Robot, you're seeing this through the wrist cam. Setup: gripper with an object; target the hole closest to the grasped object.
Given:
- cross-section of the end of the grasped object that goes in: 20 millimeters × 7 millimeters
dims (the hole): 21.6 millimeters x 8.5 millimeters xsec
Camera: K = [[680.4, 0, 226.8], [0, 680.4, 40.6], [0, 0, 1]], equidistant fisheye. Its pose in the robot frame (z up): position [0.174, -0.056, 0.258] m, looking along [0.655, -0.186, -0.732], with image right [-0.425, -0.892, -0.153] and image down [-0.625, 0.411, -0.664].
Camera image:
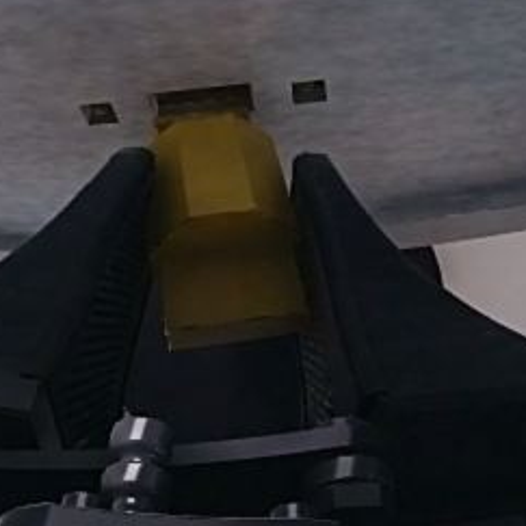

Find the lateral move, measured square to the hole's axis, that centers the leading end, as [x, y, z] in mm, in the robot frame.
[0.0, -0.1, 0.1]

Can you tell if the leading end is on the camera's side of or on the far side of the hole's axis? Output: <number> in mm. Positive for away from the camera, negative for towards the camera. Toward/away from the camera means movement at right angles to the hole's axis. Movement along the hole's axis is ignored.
0

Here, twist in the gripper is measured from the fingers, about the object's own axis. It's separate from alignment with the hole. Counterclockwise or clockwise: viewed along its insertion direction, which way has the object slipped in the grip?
It has slipped counterclockwise in the grip.

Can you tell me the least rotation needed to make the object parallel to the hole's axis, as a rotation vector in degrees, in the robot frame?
[-5, -11, -9]

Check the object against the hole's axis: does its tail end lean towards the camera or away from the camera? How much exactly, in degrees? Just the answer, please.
towards, 14°

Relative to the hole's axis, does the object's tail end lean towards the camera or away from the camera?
towards

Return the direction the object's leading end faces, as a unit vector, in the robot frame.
[0.94, -0.25, -0.24]

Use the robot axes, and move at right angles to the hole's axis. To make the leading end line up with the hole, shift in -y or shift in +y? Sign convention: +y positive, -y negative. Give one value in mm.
0

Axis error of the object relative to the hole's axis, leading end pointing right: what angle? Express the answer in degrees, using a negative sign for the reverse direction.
-7

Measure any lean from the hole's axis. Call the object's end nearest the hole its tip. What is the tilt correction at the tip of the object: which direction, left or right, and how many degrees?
Right, 7°

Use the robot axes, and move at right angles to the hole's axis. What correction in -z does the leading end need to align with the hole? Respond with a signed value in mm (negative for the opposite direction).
0

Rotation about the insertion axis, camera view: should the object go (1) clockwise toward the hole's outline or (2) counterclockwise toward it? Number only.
2

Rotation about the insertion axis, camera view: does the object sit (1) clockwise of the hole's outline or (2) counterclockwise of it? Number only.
1
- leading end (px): (201, 121)
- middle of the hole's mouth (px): (201, 103)
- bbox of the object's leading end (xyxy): [151, 102, 248, 139]
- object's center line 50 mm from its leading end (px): (236, 318)
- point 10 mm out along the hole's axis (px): (201, 141)
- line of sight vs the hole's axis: 51°
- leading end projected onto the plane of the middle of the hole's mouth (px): (201, 104)
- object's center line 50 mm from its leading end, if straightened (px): (198, 352)
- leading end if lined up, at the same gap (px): (201, 121)
